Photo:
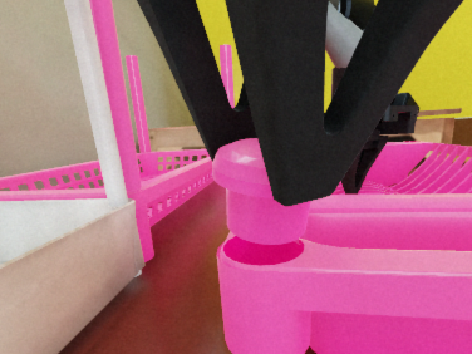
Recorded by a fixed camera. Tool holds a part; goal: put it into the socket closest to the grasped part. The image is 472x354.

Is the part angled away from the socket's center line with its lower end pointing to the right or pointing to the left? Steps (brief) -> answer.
Lower end at (265, 223)
10 mm back along its center line: (268, 190)
If it were straight, that would be at (264, 188)
The difference has a component of 3.8 px to the right
At about 3.75 px/mm, that's 3.8 / 3.75 = 1.0 mm
Its top leans asin(1.0 / 10) = 6° that way, so its lower end points to the left
So: Left

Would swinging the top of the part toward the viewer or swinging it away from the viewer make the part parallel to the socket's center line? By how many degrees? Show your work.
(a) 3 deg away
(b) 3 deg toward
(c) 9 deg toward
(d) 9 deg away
If it were straight, the part would be seen about 71° from end-on
It's seen about 62° from end-on
Its top leans 71 - 62 = 9° toward the viewer, so its lower end points away from the viewer
So: d
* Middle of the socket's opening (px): (263, 246)
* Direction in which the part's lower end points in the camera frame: [-0.03, 0.89, 0.45]
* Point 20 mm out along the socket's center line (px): (260, 179)

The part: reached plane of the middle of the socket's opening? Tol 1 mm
No
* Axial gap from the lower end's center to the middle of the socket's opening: 7.8 mm
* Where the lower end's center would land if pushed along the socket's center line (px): (266, 248)
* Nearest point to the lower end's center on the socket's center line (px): (262, 221)
